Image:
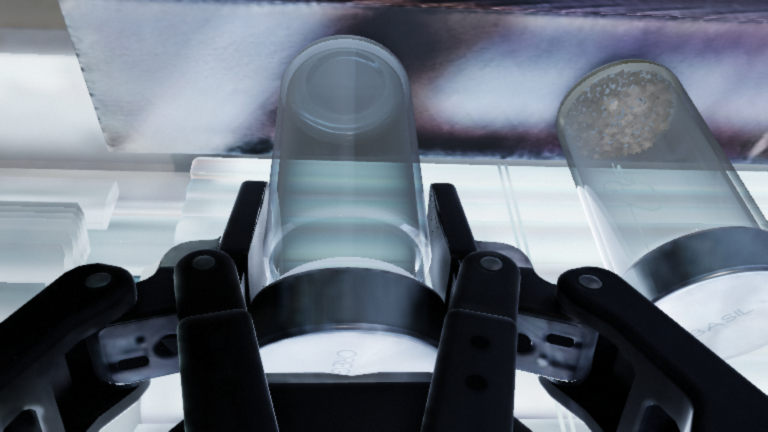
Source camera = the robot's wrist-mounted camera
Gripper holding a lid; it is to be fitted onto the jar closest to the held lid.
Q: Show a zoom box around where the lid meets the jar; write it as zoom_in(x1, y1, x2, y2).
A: zoom_in(200, 130, 490, 420)
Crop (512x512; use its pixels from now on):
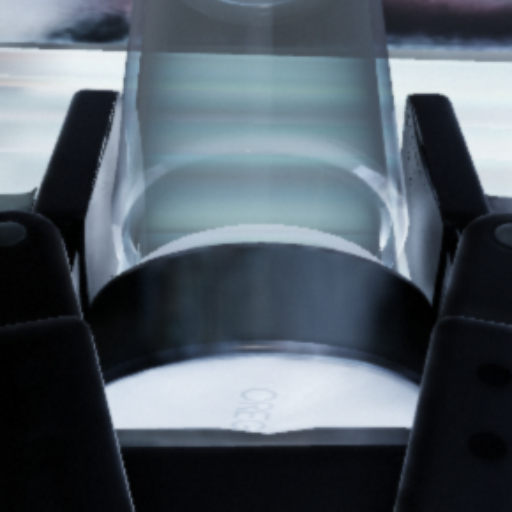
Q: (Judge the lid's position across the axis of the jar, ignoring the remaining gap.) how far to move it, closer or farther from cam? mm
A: farther, 3.4 mm
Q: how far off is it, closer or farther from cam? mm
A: closer, 3.4 mm
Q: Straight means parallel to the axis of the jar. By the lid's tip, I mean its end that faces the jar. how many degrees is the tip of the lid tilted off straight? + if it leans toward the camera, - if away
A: +9°
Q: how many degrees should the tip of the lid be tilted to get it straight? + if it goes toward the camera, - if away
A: -9°
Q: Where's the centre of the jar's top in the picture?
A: [259, 314]
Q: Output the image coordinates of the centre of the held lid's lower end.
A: [262, 325]
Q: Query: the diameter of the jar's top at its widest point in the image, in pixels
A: 289 px
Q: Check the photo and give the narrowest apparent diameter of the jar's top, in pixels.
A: 165 px
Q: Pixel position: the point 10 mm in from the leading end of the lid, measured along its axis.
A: [261, 398]
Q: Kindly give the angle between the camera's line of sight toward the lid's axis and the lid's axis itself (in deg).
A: 65°
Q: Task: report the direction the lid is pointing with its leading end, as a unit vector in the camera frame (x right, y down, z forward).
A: [-0.02, -0.83, 0.56]
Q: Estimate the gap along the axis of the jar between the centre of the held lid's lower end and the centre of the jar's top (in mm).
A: 4.0 mm
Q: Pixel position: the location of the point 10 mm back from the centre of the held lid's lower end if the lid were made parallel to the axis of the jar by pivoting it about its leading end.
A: [262, 393]
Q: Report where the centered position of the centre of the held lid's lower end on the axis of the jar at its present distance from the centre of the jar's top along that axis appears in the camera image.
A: [259, 339]
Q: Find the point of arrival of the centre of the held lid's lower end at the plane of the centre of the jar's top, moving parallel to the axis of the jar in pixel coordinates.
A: [262, 299]
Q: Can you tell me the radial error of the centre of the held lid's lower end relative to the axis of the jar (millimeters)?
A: 3.5 mm
